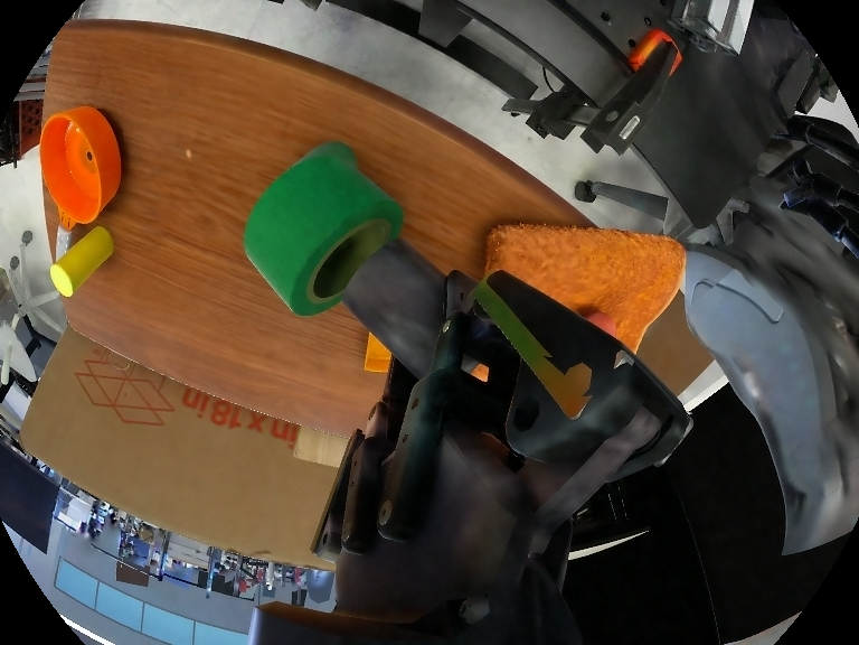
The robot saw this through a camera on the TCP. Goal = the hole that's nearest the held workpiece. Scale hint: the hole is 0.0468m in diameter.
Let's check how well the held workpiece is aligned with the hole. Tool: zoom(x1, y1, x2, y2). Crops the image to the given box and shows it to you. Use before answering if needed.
zoom(270, 140, 570, 440)
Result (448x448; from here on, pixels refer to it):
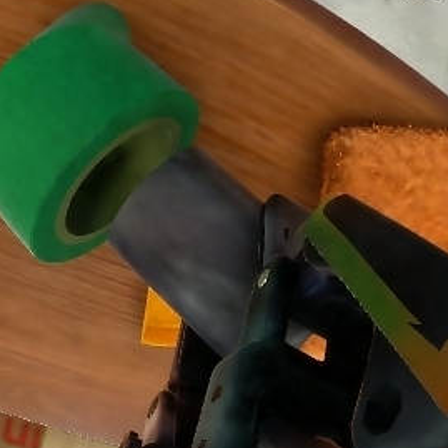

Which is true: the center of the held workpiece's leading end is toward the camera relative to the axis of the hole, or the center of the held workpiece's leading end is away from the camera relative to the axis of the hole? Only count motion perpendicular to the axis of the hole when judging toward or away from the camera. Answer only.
Toward

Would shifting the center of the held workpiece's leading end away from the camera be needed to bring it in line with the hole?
Yes
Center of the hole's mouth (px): (120, 183)
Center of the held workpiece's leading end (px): (157, 199)
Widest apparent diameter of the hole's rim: 143 px
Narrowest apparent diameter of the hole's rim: 54 px
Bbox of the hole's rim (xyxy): [65, 127, 172, 235]
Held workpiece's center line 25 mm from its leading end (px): (214, 252)
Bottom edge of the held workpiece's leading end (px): (111, 248)
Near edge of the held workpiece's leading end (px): (141, 181)
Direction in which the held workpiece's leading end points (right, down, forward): [-0.73, -0.68, 0.08]
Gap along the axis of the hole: 13.9 mm
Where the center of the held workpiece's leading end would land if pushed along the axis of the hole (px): (128, 170)
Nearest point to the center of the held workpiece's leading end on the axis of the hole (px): (149, 211)
